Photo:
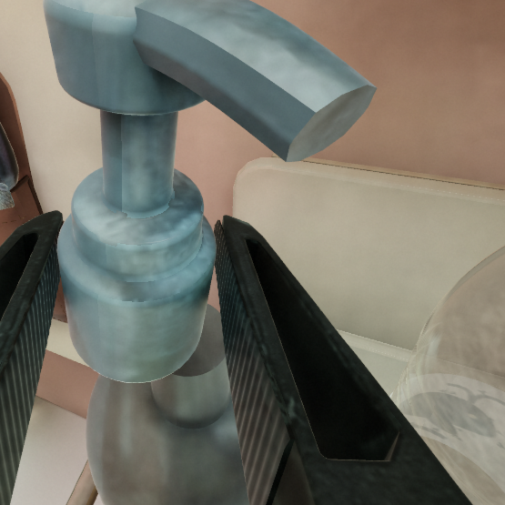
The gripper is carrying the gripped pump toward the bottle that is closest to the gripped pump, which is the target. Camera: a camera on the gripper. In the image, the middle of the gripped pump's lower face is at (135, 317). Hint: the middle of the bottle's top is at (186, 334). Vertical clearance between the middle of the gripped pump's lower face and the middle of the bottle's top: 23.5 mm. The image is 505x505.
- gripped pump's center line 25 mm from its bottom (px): (137, 239)
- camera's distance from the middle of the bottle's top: 12.3 cm
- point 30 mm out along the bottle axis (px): (180, 258)
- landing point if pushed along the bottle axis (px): (146, 373)

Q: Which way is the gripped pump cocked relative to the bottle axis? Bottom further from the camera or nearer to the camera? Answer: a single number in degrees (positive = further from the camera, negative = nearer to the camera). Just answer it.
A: 3

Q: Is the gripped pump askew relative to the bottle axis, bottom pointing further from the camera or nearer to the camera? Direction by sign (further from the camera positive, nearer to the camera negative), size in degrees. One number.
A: 3

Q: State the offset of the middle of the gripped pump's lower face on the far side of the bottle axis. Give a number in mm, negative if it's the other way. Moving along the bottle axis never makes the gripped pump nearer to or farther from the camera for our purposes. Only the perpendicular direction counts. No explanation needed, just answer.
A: -10

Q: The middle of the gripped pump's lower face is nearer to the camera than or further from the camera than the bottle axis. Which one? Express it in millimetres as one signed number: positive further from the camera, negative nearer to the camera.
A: -10

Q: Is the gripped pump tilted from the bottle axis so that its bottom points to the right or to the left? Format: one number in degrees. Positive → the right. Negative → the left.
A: -7
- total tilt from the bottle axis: 7 degrees
